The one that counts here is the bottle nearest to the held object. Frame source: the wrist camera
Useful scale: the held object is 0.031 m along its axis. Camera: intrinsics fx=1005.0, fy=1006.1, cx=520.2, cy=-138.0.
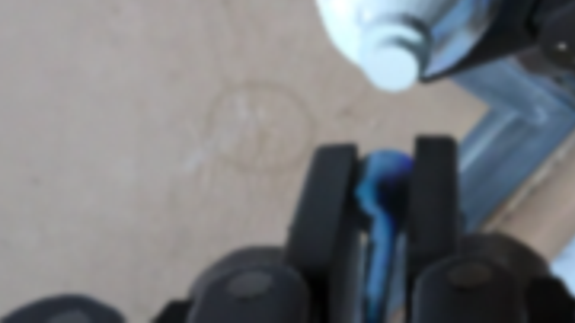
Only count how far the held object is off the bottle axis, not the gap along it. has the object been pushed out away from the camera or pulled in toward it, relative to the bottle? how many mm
pushed out away from the camera, 9 mm
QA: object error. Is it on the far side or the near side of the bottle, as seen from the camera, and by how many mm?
Far side, 9 mm
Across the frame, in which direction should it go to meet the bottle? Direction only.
left
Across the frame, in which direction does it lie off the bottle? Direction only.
right
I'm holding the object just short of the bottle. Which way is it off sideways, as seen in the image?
Right.
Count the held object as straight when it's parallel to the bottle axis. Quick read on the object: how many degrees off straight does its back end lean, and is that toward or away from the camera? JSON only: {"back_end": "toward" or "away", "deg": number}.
{"back_end": "toward", "deg": 4}
